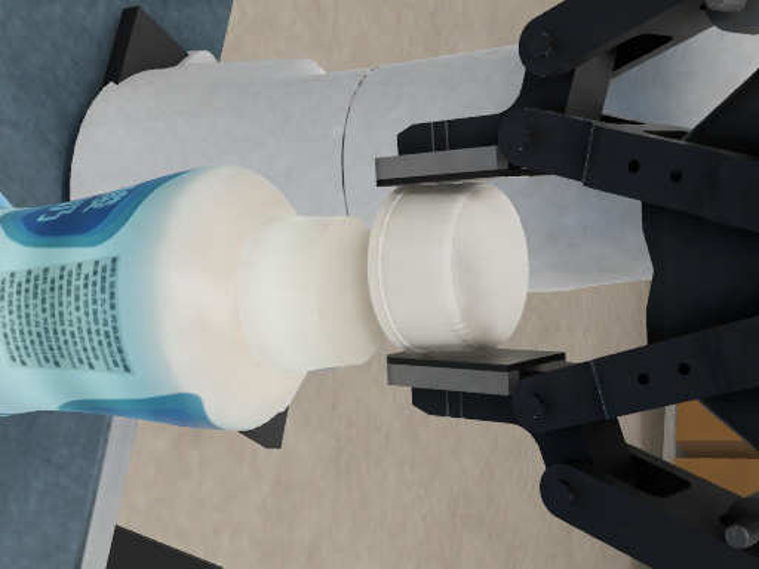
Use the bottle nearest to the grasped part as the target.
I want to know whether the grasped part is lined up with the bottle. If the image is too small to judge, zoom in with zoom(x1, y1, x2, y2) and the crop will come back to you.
zoom(230, 100, 570, 440)
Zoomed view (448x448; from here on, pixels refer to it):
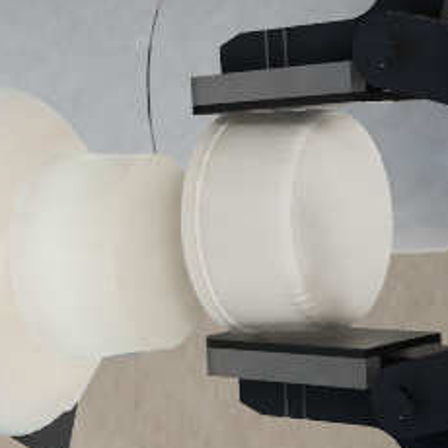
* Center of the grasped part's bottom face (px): [241, 223]
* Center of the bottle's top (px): [162, 251]
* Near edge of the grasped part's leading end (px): [179, 225]
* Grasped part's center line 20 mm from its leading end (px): [339, 219]
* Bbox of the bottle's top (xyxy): [112, 153, 208, 349]
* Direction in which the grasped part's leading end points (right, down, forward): [-0.83, 0.02, 0.55]
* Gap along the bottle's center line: 10 mm
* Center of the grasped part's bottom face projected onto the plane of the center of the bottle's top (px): [195, 226]
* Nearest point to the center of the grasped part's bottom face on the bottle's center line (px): [210, 248]
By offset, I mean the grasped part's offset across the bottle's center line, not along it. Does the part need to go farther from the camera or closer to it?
Closer to the camera, by 13 mm.
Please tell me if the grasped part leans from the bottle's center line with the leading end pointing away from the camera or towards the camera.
Away
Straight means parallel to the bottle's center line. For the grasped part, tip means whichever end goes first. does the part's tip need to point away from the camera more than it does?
no
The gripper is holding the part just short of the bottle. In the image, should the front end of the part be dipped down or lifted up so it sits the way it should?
down
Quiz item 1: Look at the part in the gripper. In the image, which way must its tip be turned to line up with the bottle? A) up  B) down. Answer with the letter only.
B
